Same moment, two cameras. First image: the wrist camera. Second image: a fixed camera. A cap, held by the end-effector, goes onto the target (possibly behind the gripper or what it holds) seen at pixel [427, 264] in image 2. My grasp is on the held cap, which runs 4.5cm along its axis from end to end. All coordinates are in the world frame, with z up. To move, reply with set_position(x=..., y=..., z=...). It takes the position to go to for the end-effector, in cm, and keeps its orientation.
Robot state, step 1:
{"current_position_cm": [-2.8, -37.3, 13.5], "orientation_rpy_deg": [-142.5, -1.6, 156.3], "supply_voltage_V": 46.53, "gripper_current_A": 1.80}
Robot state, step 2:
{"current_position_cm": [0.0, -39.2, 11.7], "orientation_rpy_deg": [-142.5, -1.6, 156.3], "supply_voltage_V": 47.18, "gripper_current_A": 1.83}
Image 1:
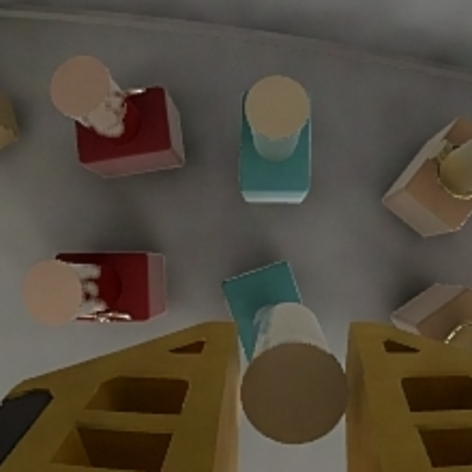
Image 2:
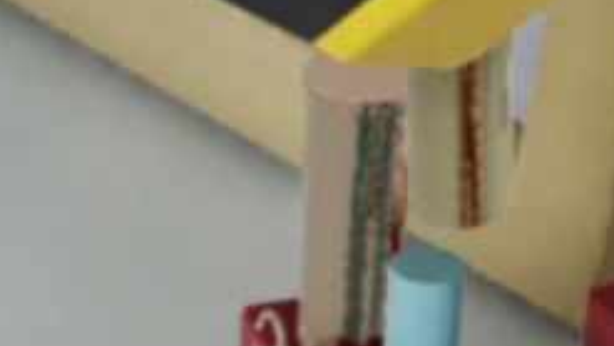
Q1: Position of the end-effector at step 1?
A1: [-2.8, -37.3, 13.5]
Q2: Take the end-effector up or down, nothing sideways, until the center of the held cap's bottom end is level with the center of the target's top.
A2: set_position(x=0.0, y=-39.2, z=10.7)
